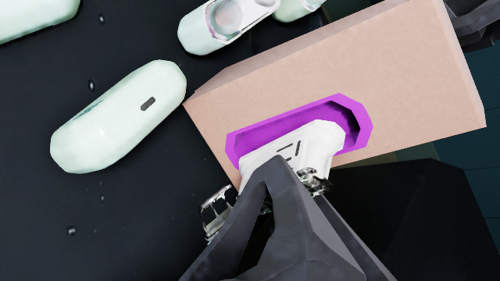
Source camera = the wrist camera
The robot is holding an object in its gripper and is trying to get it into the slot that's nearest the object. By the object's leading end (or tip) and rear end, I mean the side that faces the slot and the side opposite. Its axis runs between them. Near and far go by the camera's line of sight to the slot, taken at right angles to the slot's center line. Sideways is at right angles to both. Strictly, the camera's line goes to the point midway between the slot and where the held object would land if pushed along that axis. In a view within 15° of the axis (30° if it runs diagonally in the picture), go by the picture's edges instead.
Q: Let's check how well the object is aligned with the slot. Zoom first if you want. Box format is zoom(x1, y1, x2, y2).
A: zoom(180, 0, 400, 220)
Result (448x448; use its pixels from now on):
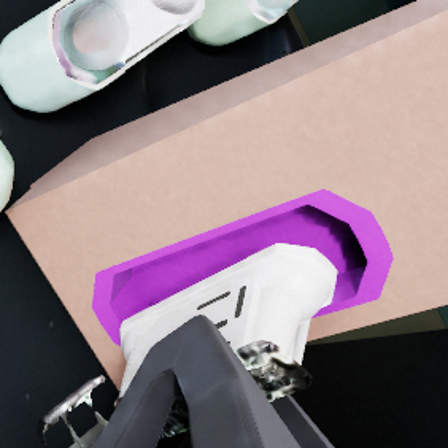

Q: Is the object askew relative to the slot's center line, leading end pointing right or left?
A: left

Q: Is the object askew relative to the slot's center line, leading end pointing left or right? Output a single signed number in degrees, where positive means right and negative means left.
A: -13

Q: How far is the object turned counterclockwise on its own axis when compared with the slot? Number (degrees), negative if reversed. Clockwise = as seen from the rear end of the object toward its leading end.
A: +10

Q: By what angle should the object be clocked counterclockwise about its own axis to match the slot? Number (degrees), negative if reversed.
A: -10

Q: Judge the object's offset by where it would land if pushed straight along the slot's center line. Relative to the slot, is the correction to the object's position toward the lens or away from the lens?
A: Toward the lens

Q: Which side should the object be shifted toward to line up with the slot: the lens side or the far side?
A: the lens side

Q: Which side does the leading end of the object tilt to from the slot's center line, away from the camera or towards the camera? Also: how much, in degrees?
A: towards, 11°

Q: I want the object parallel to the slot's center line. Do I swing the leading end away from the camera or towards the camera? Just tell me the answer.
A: away
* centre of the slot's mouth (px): (228, 285)
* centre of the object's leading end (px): (221, 307)
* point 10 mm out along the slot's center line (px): (213, 309)
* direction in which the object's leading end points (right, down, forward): [0.23, -0.73, 0.65]
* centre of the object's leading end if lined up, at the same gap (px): (222, 295)
